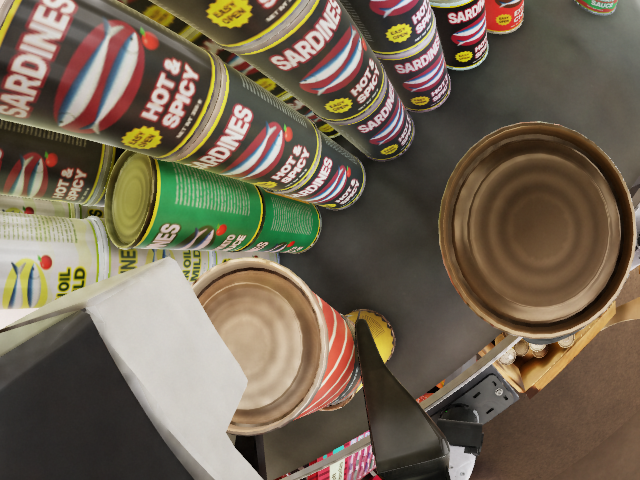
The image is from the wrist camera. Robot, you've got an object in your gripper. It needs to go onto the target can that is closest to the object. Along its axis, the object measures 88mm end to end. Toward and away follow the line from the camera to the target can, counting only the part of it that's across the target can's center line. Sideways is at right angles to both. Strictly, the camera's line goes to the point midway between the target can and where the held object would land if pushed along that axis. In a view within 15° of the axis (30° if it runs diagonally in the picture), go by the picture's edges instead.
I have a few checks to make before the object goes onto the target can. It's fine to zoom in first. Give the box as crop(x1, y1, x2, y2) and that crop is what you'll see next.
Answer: crop(180, 190, 470, 480)
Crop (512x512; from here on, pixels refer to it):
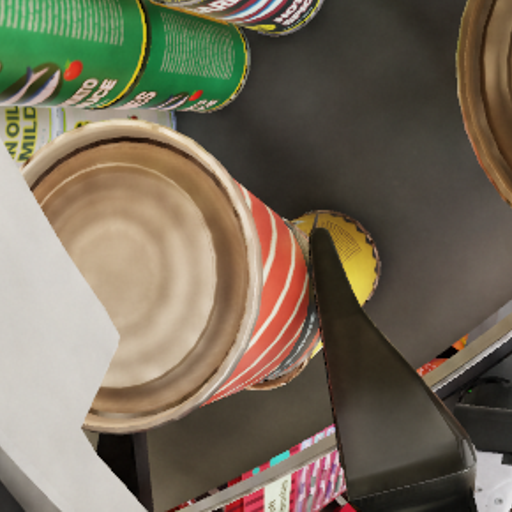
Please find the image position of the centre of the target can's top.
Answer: (241, 321)
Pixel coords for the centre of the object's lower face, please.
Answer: (244, 296)
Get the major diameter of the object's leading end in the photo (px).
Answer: 172
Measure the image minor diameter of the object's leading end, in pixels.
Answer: 168
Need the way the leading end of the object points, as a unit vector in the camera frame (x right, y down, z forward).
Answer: [0.27, 0.38, 0.89]
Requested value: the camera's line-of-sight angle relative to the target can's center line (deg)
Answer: 34
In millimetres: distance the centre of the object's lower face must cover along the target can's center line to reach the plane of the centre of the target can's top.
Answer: 19.1 mm
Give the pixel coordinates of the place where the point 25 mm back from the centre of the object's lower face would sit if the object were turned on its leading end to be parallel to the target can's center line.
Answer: (201, 321)
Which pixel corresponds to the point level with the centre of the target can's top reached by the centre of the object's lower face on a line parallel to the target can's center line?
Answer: (271, 280)
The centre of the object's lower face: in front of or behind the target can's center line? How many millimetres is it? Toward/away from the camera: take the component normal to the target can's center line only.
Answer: 18.9 mm in front
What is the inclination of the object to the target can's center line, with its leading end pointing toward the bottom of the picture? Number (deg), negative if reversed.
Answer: 9
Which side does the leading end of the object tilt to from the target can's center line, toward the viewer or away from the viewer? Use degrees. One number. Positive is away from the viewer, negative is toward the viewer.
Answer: 20
